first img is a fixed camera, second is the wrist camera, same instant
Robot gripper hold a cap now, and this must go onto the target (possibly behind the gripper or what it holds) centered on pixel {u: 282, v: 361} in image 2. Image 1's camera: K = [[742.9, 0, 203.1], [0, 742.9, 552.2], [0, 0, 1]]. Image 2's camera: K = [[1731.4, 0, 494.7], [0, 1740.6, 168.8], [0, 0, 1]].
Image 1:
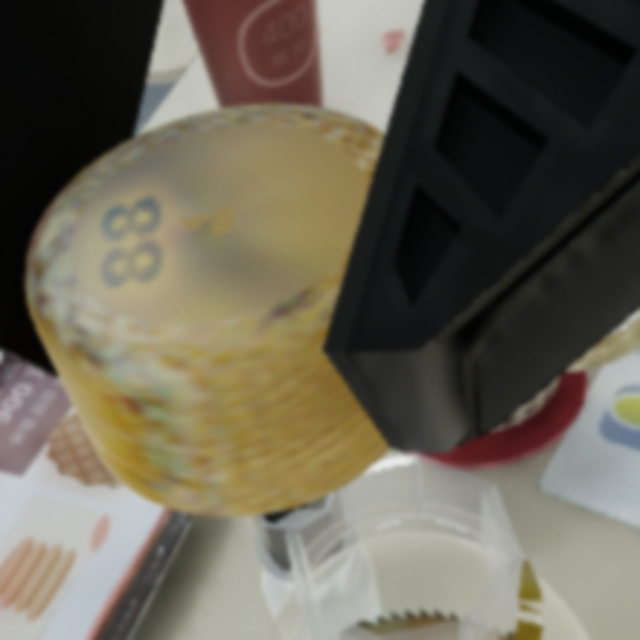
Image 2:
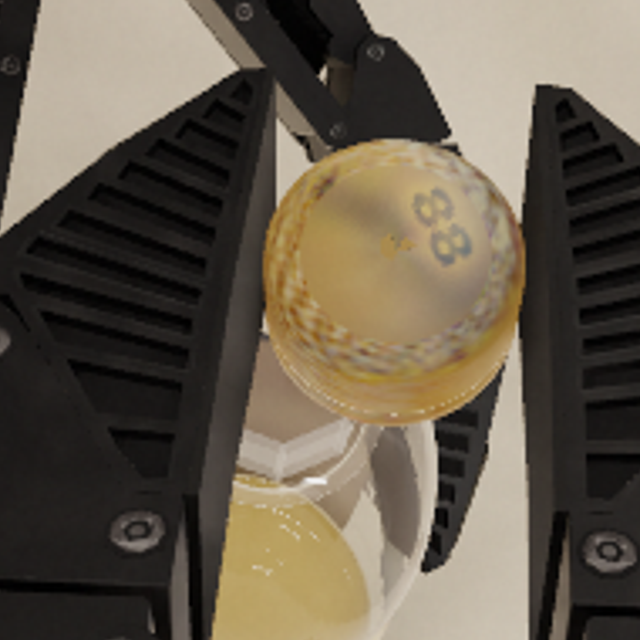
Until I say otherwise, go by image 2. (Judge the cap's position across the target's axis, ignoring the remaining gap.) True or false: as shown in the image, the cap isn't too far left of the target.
True
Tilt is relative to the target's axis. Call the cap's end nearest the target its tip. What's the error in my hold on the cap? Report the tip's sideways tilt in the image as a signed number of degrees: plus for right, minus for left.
5°
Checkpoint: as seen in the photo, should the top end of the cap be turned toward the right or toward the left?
right
